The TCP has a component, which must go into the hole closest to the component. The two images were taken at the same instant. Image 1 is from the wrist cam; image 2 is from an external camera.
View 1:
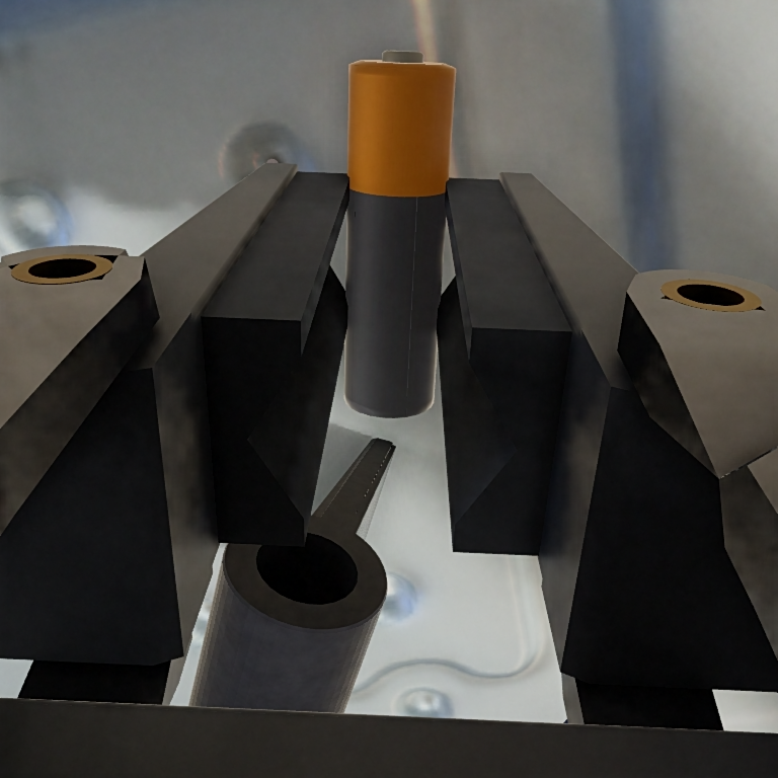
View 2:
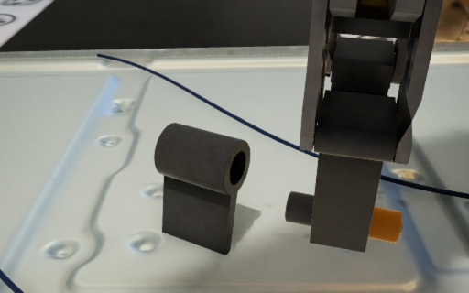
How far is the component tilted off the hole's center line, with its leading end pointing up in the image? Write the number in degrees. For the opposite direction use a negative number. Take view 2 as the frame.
-6
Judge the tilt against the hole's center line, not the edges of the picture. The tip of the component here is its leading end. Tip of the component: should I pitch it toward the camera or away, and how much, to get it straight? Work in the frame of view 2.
Away, 13°
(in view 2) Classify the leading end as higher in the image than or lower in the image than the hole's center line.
Lower
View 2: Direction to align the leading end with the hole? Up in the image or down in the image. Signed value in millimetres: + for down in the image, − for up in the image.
-10.4
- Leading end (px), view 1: [388, 403]
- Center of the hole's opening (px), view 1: [307, 566]
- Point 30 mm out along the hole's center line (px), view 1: [353, 410]
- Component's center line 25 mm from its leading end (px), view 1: [395, 245]
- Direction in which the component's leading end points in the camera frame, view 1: [-0.04, 0.91, 0.41]
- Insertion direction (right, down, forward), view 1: [-0.27, 0.85, 0.45]
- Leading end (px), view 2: [286, 205]
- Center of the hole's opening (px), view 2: [238, 168]
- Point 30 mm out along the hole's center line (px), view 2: [297, 184]
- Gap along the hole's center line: 27.8 mm
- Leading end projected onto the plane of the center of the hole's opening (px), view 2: [232, 189]
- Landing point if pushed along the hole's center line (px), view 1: [345, 539]
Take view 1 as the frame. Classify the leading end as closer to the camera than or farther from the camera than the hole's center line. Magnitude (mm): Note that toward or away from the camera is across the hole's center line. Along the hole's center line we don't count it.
9.4 mm farther
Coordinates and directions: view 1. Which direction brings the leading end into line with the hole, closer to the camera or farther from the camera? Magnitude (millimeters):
9.4 mm closer
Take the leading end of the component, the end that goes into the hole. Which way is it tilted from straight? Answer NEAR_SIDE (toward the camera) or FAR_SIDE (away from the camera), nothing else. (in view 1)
NEAR_SIDE
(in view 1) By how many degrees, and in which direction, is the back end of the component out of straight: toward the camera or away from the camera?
2°, away from the camera
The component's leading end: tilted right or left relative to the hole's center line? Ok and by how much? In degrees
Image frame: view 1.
14° right
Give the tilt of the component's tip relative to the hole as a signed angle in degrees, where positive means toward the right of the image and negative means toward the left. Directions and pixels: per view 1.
+14°
